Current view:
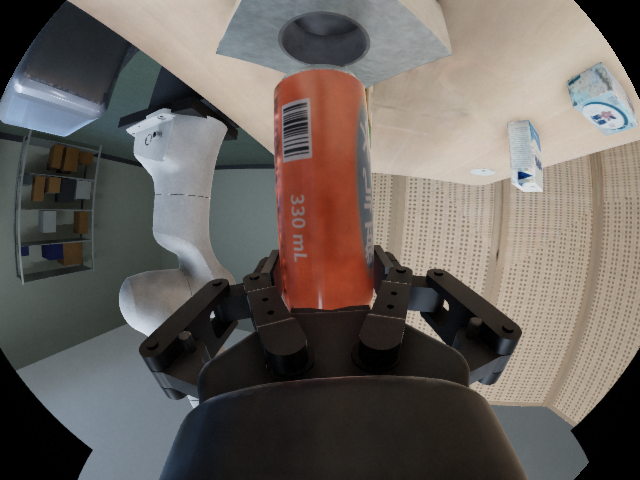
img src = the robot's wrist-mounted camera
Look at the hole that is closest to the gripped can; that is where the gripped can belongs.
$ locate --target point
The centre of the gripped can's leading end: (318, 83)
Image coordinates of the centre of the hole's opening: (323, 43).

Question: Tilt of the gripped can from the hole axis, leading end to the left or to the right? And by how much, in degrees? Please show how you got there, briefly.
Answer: Leading end at (318, 83)
50 mm back along its center line: (322, 156)
If it were straight, that would be at (312, 155)
The difference has a component of 10.6 px to the right
At about 1.71 px/mm, that's 10.6 / 1.71 = 6.2 mm
Its rear end leans asin(6.2 / 50) = 7° that way, so its leading end points to the left
Answer: Left, 7°
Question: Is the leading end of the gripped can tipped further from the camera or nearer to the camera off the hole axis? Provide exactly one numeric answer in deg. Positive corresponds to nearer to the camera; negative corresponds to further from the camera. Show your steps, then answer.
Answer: If it were straight, the gripped can would be seen about 57° from end-on
It's seen about 61° from end-on
Its rear end leans 61 - 57 = 4° further from the camera, so its leading end points nearer to the camera
Answer: +4
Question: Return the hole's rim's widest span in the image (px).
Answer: 85 px
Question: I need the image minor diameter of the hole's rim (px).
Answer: 52 px
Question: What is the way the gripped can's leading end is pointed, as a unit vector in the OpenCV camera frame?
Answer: [-0.04, -0.99, -0.14]
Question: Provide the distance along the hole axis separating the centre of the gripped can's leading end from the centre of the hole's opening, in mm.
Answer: 36.2 mm
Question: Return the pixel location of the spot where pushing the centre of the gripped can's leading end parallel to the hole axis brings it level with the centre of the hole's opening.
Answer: (323, 43)
